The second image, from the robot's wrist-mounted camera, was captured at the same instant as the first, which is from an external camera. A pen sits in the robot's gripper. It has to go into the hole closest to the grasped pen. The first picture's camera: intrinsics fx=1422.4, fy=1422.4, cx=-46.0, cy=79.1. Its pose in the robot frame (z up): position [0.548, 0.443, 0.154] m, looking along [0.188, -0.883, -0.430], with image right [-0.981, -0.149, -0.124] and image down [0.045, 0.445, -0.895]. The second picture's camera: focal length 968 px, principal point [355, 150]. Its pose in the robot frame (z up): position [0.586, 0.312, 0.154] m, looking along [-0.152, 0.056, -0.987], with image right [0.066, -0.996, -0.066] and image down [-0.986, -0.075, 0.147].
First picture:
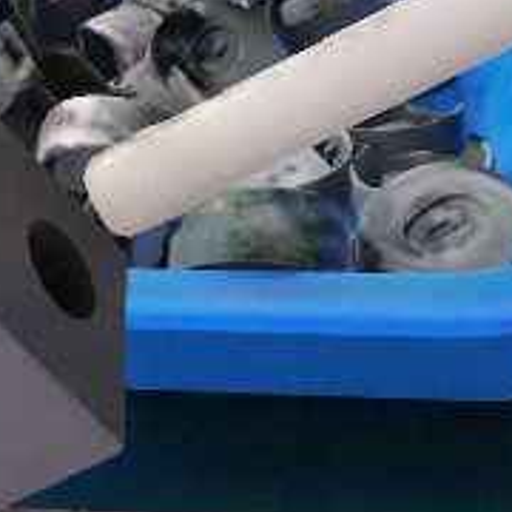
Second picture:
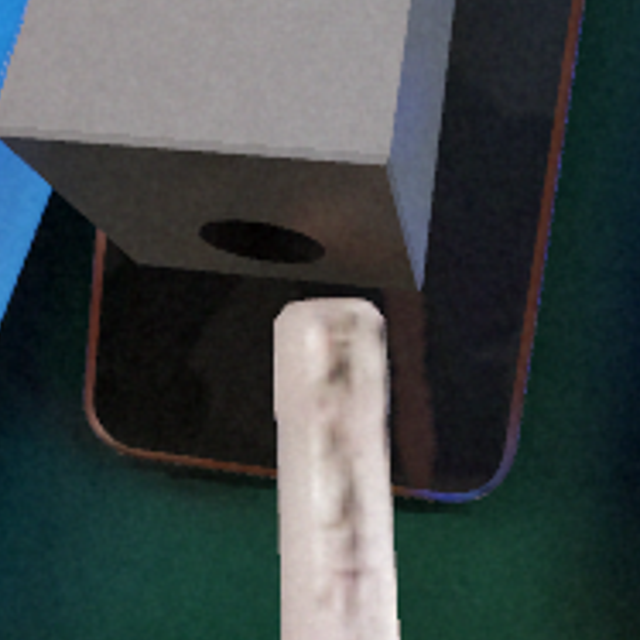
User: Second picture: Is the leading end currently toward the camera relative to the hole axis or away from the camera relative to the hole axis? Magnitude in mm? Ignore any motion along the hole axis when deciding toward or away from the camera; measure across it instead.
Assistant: toward, 2.1 mm
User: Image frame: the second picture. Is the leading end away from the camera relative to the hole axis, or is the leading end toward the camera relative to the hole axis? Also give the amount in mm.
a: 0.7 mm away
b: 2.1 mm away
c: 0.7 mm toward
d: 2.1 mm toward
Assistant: d
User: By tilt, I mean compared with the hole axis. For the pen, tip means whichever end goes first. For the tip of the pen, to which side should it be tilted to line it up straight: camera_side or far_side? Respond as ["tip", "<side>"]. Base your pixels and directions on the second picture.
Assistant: ["tip", "far_side"]
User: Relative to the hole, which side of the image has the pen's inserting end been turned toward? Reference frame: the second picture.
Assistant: Left
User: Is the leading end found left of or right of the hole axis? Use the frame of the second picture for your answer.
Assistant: right
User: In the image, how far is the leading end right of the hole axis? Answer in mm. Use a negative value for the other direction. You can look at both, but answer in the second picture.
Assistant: 6.3
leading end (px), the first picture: [99, 203]
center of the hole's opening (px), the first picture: [62, 269]
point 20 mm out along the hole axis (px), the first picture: [230, 177]
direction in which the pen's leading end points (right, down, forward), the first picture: [-0.85, 0.46, 0.23]
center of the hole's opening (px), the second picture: [261, 242]
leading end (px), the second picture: [328, 303]
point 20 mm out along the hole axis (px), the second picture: [216, 487]
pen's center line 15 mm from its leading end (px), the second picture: [334, 498]
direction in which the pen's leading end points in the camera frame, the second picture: [-0.04, -0.96, 0.27]
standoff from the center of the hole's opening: 4.8 mm
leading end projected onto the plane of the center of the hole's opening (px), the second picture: [336, 247]
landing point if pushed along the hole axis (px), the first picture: [62, 224]
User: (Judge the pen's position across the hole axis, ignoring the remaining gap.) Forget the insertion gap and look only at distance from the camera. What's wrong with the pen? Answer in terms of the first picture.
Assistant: Too far from the camera.
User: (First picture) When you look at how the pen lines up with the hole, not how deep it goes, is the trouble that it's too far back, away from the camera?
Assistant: Yes
